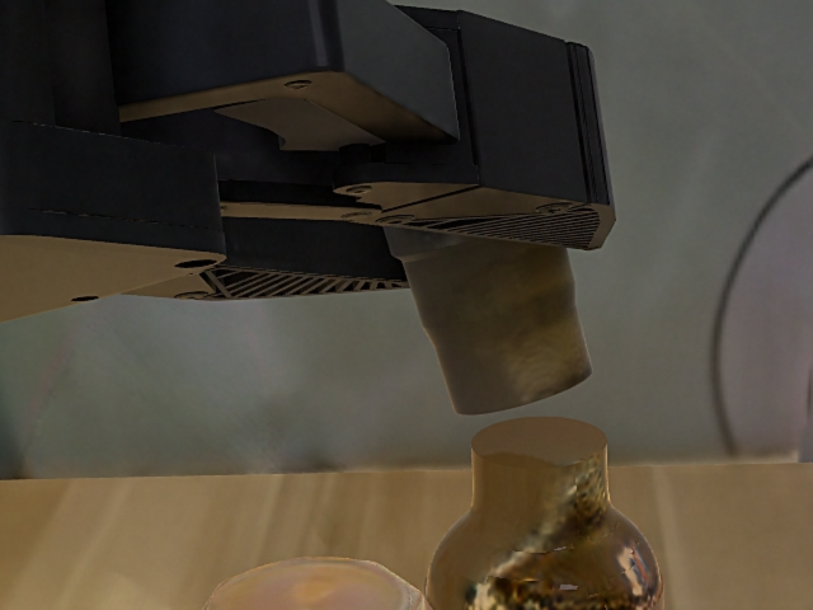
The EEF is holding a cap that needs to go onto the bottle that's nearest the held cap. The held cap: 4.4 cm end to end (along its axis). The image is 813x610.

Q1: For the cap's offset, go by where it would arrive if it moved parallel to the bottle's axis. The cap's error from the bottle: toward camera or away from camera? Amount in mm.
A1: Toward camera, 1.0 mm.
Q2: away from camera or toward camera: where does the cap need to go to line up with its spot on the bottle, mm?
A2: away from camera, 1.0 mm
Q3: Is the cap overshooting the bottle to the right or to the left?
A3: left
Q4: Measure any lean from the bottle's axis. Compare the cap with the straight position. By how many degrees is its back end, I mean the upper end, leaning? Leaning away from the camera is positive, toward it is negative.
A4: +11°
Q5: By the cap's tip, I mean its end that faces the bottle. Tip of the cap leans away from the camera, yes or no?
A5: No
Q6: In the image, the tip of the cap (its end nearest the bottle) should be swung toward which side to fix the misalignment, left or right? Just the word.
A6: left
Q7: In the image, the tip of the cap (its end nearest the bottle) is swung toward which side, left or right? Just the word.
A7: right
